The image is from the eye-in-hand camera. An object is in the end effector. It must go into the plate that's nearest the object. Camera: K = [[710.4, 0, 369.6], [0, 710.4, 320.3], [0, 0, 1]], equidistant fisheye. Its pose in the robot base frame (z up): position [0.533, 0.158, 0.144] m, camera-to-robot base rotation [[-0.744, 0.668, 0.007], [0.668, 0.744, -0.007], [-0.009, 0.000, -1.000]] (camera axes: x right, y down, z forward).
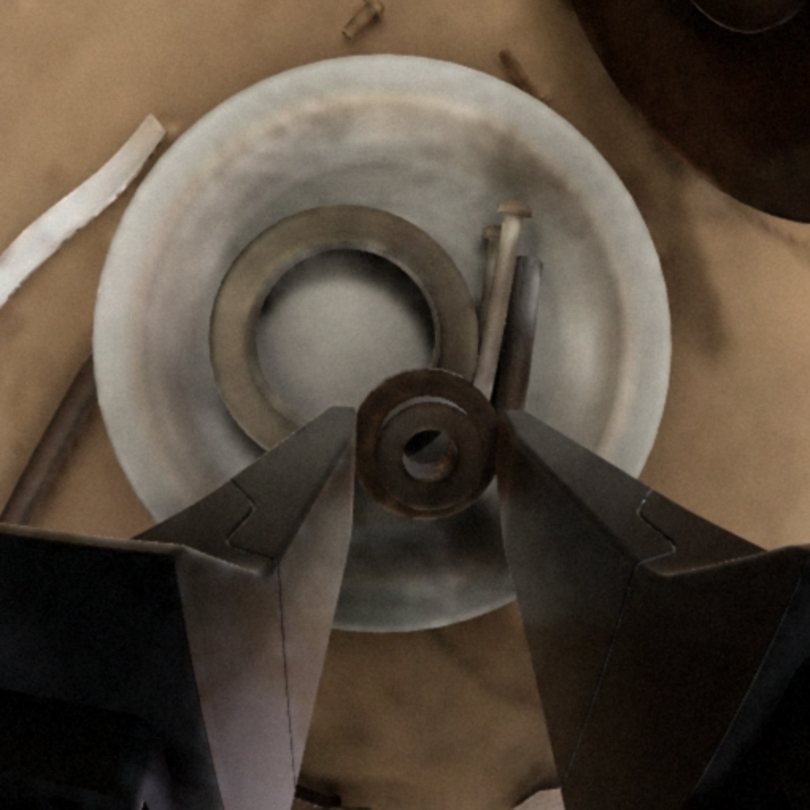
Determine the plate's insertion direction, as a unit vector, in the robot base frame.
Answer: [0.00, 0.00, -1.00]
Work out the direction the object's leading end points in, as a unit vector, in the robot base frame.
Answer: [-0.01, 0.00, -1.00]
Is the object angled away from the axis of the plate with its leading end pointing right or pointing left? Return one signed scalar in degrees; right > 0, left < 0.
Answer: 0
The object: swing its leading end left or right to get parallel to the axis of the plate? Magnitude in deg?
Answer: 0°
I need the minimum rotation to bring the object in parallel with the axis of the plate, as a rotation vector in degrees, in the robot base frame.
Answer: [0, 0, 0]
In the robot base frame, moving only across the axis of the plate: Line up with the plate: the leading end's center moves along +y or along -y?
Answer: -y
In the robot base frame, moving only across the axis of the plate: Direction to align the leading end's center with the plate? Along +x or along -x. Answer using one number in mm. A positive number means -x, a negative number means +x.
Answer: 5
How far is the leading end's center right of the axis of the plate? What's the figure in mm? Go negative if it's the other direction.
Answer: 7
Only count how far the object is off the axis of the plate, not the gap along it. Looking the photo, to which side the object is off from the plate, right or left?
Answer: Right
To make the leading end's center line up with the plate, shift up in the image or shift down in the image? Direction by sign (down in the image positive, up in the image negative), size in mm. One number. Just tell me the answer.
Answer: -16
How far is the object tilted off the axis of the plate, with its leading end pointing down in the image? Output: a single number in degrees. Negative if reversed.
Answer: 0
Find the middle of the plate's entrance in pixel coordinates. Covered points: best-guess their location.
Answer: (382, 347)
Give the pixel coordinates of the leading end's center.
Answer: (424, 440)
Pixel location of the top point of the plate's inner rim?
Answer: (382, 70)
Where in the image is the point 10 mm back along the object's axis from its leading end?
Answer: (428, 451)
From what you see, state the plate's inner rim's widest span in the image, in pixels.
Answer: 547 px
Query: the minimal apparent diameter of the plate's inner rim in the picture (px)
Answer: 542 px
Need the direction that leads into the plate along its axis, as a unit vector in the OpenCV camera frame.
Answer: [0.01, 0.00, 1.00]
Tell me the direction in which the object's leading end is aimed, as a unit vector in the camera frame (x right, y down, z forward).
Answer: [0.01, -0.01, 1.00]
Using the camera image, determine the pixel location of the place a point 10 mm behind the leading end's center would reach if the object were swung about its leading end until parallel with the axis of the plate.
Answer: (428, 450)
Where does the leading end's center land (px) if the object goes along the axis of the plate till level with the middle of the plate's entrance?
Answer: (423, 438)
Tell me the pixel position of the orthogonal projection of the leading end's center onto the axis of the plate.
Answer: (382, 348)
